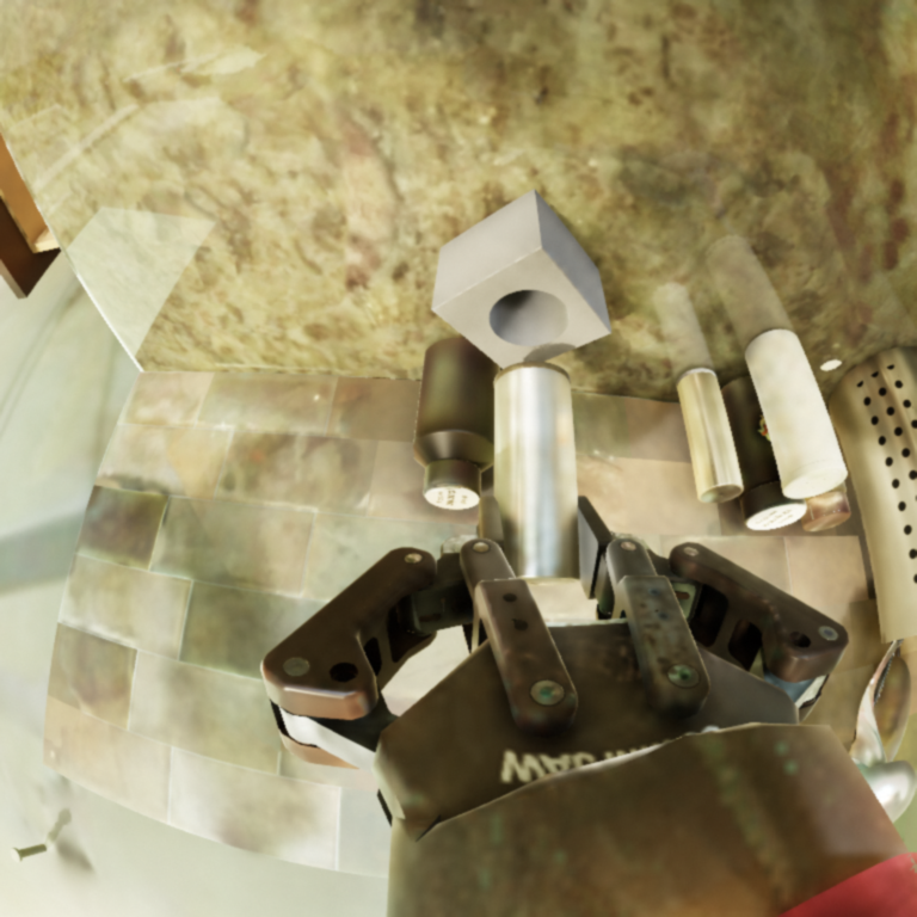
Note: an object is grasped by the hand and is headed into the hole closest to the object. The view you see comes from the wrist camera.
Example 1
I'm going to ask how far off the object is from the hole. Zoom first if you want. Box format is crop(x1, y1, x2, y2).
crop(270, 190, 760, 680)
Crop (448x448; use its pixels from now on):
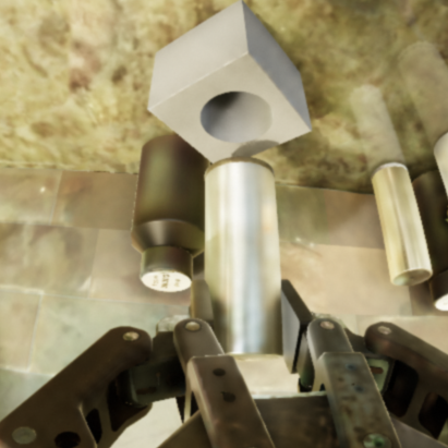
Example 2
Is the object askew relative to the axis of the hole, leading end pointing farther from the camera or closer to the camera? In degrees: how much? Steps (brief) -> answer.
Leading end at (239, 174)
50 mm back along its center line: (243, 283)
If it were straight, that would be at (241, 279)
The difference has a component of 5.7 px farther from the camera
At about 0.99 px/mm, that's 5.7 / 0.99 = 5.8 mm
Its back end leans asin(5.8 / 50) = 7° that way, so its leading end points closer to the camera
Answer: 7° closer
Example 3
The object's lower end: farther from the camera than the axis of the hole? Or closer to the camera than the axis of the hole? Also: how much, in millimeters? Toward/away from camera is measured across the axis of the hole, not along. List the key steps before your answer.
Leading end at (239, 174), hole at (236, 118)
Gap along the axis ≈ 20.5 mm
Pushed straight in, it lands at (238, 140)
Its miss has a component of 22.2 px farther from the camera
Scale that way ≈ 1.48 px/mm
Offset = 22.2 / 1.48 = 15.0 mm
Answer: 15.0 mm farther
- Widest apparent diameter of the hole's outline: 73 px
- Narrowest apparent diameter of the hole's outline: 51 px
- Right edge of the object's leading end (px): (274, 173)
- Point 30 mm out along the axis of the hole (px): (239, 171)
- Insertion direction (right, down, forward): [0.06, -0.89, 0.46]
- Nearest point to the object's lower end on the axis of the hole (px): (238, 153)
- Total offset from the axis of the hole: 15.0 mm
